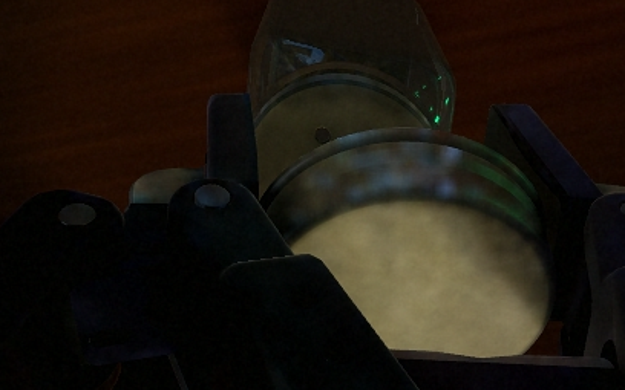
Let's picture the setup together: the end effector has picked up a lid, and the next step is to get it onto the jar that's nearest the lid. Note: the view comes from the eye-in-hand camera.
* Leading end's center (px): (395, 243)
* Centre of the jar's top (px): (342, 188)
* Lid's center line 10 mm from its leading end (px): (406, 293)
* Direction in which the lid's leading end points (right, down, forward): [0.02, -0.60, 0.80]
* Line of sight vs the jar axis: 20°
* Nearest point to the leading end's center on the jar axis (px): (351, 266)
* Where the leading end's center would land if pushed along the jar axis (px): (378, 168)
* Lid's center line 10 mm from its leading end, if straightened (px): (402, 271)
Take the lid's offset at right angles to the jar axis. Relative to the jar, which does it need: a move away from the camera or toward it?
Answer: away
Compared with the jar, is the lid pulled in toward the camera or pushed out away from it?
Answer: Pulled in
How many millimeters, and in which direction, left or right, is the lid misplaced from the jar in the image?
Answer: 7.4 mm, right
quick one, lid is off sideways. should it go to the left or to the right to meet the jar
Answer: to the left
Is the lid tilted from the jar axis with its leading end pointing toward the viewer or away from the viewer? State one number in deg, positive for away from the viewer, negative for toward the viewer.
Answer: -24
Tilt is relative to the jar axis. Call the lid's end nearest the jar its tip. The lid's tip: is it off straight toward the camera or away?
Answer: Toward, by 24°.
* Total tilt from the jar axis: 24°
